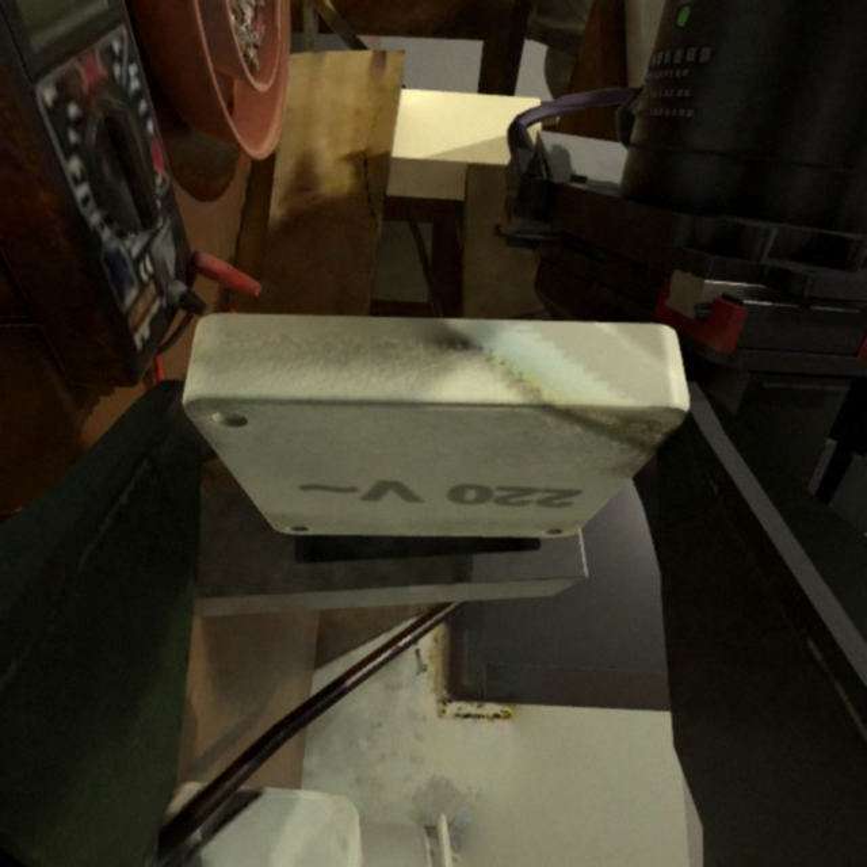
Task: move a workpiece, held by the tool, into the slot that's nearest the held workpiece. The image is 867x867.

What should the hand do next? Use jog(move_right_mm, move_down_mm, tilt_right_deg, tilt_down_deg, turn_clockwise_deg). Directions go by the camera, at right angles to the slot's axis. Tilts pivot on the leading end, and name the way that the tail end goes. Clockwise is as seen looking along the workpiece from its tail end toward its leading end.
jog(-2.0, -3.3, 0, 3, -4)
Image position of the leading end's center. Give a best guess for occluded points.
[426, 509]
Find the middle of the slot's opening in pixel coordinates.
[417, 530]
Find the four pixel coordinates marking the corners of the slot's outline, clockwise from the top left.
[295, 510], [534, 498], [541, 550], [294, 563]
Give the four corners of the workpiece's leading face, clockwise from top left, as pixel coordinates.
[288, 481], [562, 485], [567, 538], [282, 535]
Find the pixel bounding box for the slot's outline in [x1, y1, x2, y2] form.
[294, 498, 541, 563]
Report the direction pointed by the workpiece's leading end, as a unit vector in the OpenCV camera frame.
[-0.04, 0.41, 0.91]
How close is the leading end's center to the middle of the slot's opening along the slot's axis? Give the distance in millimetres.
Unclear when looking along the axis: roughly 37 to 59 mm. A look from the side would settle it.
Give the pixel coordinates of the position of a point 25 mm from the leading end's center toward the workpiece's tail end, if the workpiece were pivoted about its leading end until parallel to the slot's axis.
[429, 483]
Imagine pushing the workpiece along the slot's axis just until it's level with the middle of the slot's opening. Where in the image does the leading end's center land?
[423, 540]
